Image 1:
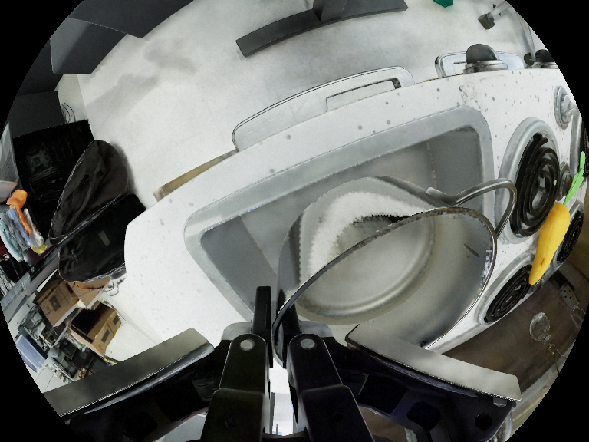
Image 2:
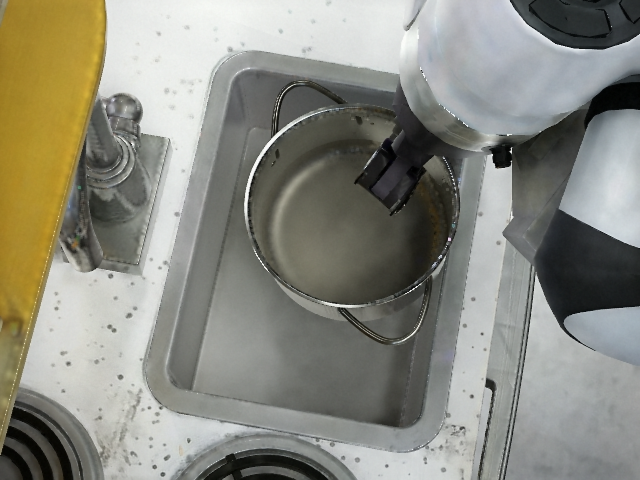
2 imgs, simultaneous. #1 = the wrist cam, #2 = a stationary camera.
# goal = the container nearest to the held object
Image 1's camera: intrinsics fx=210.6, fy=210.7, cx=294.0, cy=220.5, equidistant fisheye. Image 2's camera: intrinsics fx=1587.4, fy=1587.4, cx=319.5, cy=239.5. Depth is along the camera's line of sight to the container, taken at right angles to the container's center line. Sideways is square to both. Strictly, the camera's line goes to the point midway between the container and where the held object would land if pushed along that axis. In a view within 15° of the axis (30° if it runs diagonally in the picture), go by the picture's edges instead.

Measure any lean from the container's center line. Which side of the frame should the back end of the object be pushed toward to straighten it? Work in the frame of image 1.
Left
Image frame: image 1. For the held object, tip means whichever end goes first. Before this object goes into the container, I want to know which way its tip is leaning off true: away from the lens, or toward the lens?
Toward the lens
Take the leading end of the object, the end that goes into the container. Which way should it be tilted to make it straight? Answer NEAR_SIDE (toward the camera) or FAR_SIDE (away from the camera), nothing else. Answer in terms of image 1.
FAR_SIDE
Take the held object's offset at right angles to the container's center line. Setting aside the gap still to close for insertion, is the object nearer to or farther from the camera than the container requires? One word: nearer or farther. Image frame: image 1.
nearer
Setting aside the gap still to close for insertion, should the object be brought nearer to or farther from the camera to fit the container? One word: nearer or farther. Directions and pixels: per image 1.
farther
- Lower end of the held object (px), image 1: [362, 256]
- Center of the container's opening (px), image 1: [372, 267]
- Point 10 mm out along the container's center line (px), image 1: [375, 275]
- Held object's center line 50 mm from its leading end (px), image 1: [393, 311]
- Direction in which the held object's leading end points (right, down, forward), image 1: [-0.10, -0.46, 0.88]
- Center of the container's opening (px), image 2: [323, 239]
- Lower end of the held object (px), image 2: [355, 234]
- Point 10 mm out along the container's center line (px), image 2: [323, 233]
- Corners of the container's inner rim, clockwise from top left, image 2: [236, 64], [472, 104], [418, 431], [163, 385]
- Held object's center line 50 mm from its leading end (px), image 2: [352, 209]
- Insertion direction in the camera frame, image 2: [-0.02, 0.38, 0.93]
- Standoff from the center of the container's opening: 7 mm
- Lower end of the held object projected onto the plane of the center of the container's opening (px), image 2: [355, 238]
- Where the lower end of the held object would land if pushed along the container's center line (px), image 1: [360, 250]
